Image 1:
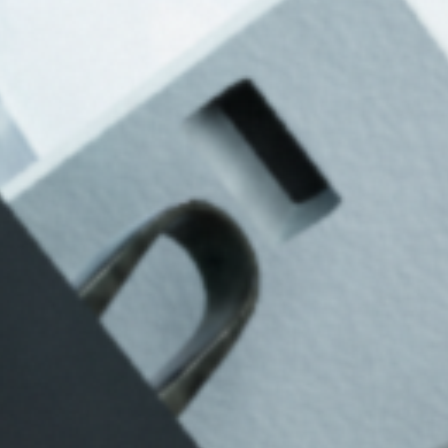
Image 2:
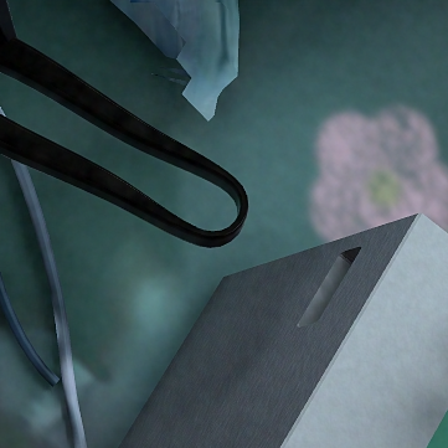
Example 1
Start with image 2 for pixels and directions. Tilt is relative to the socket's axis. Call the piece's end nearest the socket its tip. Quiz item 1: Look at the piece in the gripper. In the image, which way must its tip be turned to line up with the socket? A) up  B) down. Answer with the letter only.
B
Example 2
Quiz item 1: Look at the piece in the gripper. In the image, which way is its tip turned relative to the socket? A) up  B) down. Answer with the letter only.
A
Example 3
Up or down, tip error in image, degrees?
Up 8°
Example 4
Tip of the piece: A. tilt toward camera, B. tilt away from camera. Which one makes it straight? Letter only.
B
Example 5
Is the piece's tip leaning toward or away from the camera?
It's leaning toward the camera.
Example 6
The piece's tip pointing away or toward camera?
toward
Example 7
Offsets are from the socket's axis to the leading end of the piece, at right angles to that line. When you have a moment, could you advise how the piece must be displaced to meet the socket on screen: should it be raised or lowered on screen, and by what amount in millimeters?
Raised, 0.8 mm
